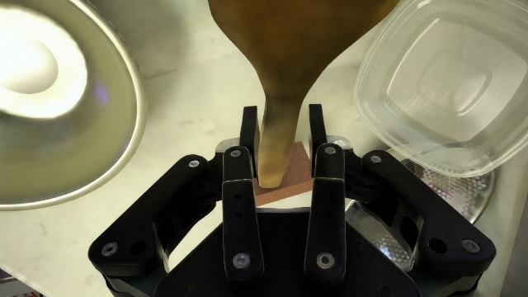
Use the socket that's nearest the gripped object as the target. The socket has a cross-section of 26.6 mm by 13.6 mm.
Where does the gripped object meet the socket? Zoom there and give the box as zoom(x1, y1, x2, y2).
zoom(210, 130, 310, 230)
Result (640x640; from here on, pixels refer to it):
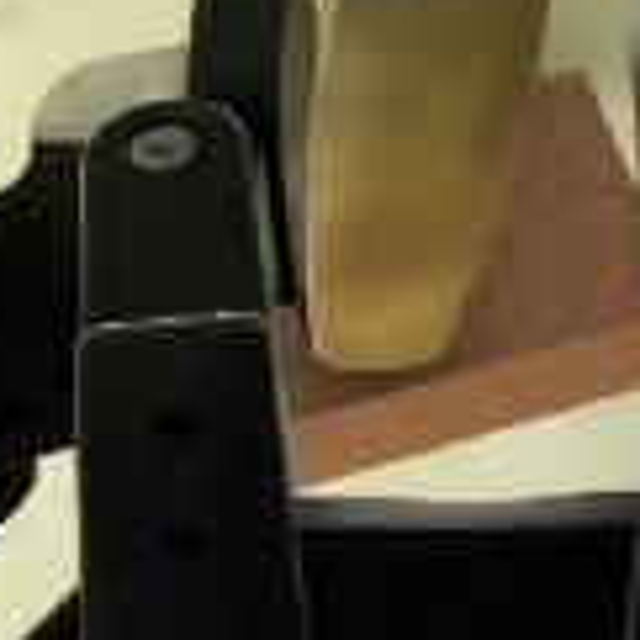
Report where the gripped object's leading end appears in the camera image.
[377, 341]
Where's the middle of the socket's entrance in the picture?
[383, 306]
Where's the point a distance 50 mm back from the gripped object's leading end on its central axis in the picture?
[393, 251]
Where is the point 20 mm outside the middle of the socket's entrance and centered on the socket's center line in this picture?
[391, 252]
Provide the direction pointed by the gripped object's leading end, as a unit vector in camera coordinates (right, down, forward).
[-0.03, 0.34, 0.94]
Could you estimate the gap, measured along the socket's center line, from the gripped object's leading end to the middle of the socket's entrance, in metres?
0.0021 m
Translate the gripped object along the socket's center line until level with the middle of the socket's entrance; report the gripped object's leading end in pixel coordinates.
[376, 347]
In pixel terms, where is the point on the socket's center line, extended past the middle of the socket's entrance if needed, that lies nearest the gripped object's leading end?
[384, 300]
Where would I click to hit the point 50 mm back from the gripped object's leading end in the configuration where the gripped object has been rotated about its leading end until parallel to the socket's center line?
[397, 197]
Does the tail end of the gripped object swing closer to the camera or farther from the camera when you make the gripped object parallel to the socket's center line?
farther
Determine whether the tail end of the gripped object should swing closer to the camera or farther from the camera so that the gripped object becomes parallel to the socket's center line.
farther
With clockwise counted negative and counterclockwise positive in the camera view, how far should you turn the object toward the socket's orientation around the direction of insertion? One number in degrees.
+15°
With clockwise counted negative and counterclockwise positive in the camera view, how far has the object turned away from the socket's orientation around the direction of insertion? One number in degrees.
-15°
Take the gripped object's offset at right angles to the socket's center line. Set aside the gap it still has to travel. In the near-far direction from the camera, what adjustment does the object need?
Move it farther from the camera.
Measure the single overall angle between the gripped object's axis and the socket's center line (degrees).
9 degrees
